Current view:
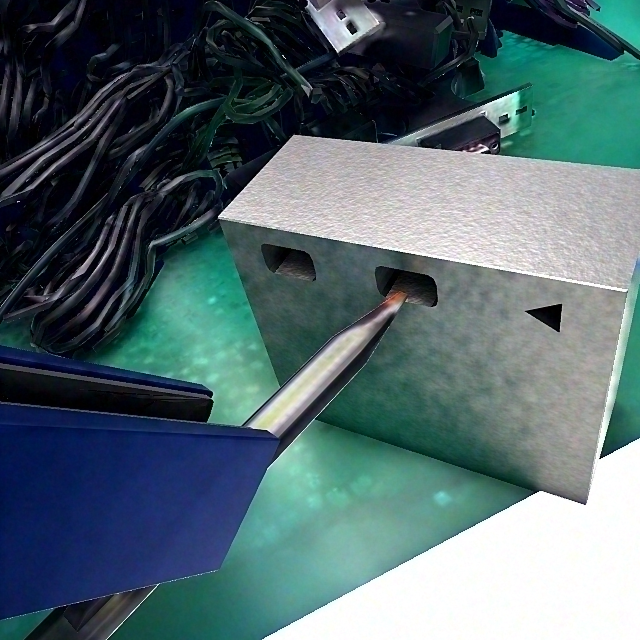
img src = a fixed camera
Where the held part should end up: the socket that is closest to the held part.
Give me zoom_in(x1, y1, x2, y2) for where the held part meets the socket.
zoom_in(300, 240, 460, 400)
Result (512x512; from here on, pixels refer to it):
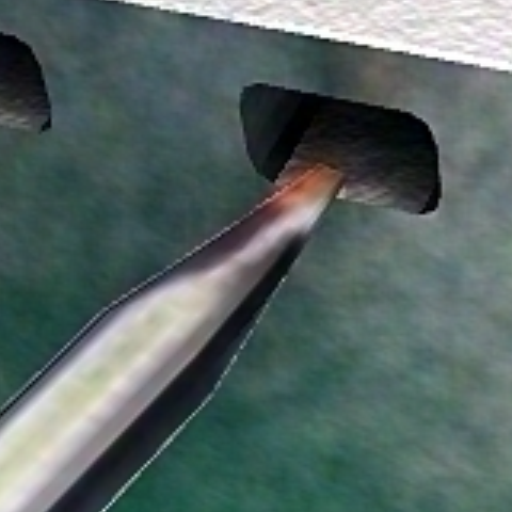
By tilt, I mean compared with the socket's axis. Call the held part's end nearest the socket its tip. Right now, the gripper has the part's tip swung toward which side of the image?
Right
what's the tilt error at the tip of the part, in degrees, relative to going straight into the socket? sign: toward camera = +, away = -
+7.3°
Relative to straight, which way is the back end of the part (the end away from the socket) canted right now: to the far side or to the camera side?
Far side
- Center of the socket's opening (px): (339, 149)
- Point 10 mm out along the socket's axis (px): (284, 241)
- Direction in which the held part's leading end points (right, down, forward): [0.65, -0.63, 0.43]
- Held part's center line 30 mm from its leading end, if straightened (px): (154, 476)
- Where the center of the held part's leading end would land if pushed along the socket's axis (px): (345, 152)
